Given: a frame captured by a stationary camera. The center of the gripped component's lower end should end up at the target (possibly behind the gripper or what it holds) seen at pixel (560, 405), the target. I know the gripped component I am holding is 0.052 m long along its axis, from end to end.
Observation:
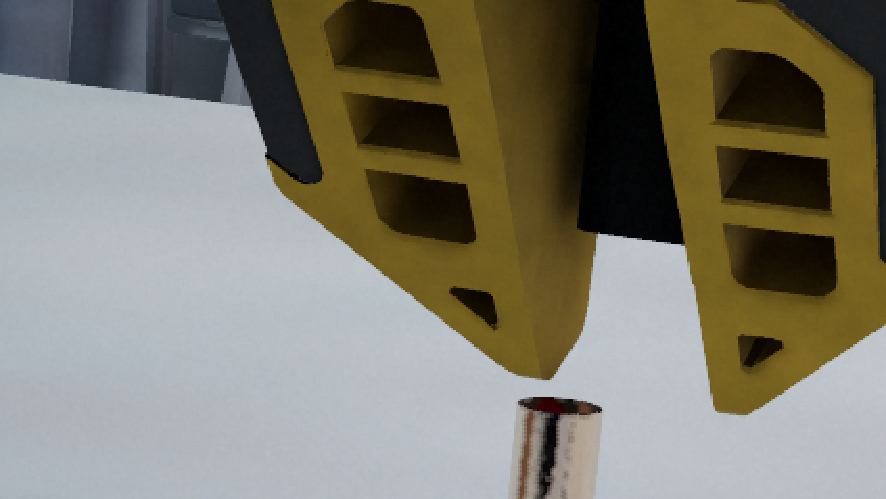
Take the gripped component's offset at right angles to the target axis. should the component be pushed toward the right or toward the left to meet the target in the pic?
toward the left
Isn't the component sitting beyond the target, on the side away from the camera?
No
